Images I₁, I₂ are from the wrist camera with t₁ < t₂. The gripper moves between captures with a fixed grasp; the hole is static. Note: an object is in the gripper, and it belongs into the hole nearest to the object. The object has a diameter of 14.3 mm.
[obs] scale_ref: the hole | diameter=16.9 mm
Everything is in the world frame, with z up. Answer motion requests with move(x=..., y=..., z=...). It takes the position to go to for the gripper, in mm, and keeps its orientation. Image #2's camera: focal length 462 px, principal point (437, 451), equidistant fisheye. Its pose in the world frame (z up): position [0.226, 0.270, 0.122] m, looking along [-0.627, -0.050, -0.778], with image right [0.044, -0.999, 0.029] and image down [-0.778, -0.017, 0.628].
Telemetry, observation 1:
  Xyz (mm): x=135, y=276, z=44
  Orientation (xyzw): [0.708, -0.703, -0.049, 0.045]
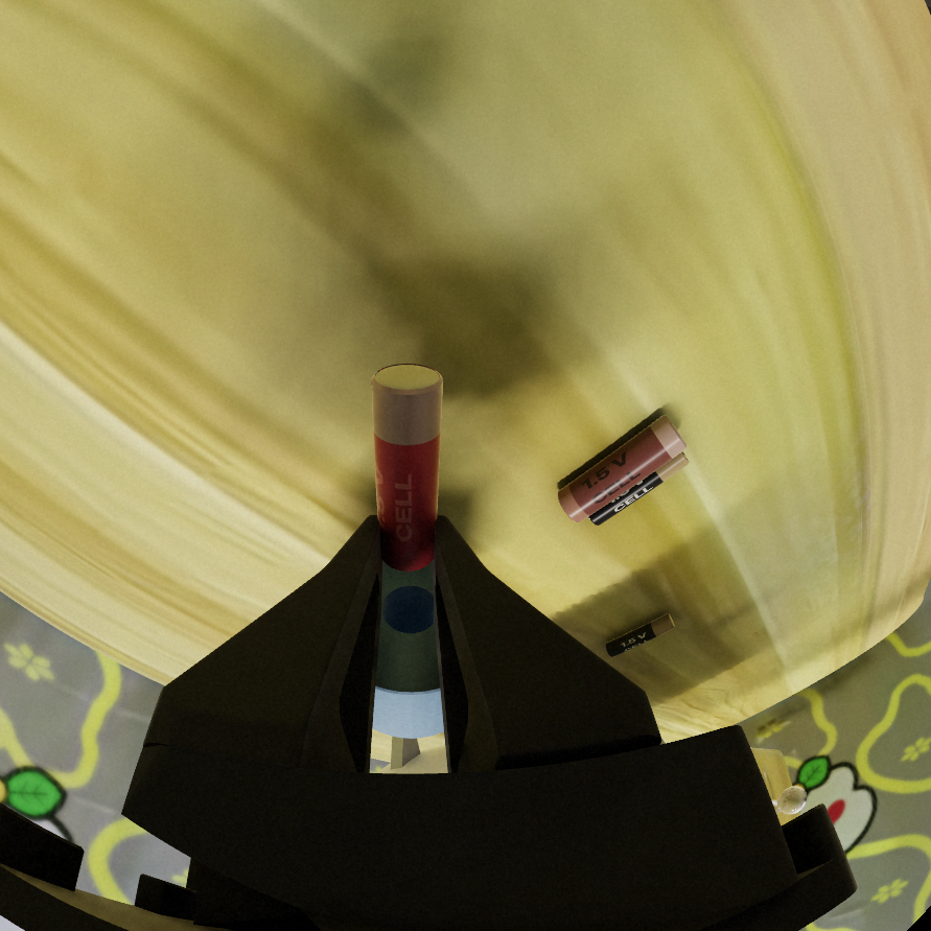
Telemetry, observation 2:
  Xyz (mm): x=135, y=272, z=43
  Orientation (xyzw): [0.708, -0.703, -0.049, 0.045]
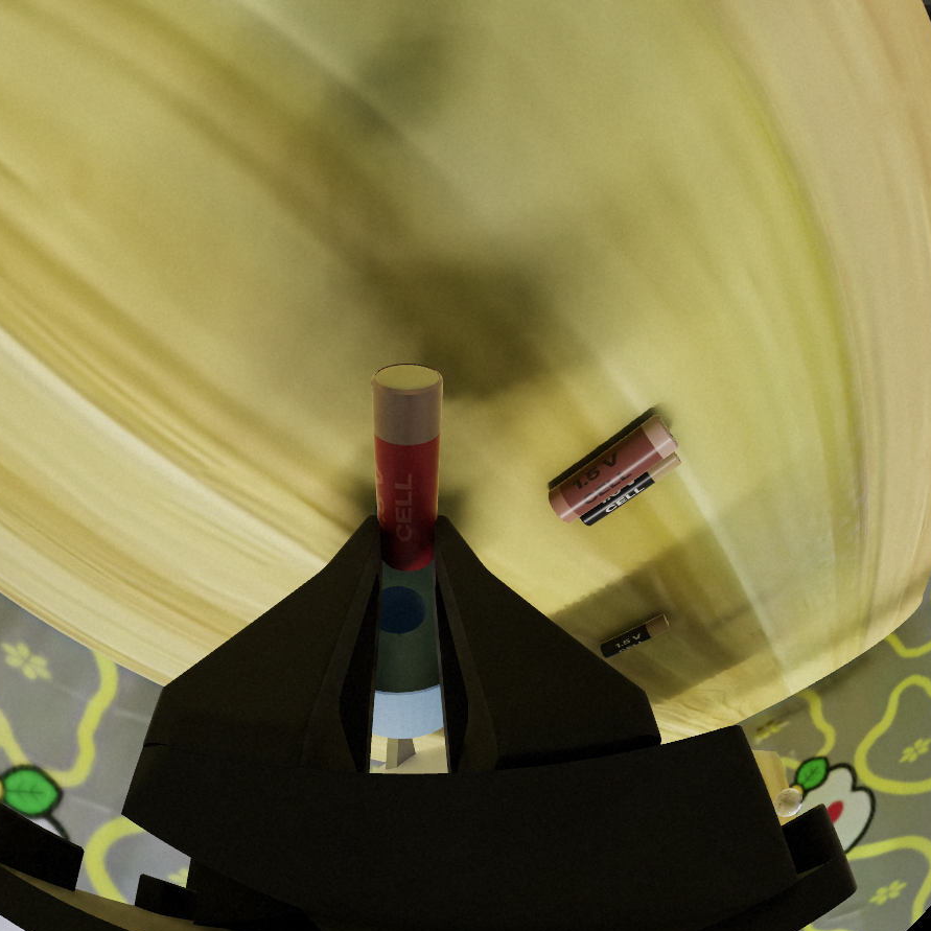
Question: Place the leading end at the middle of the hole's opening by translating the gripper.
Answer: move(x=111, y=275, z=45)

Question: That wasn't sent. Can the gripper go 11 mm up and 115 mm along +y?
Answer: move(x=135, y=387, z=54)
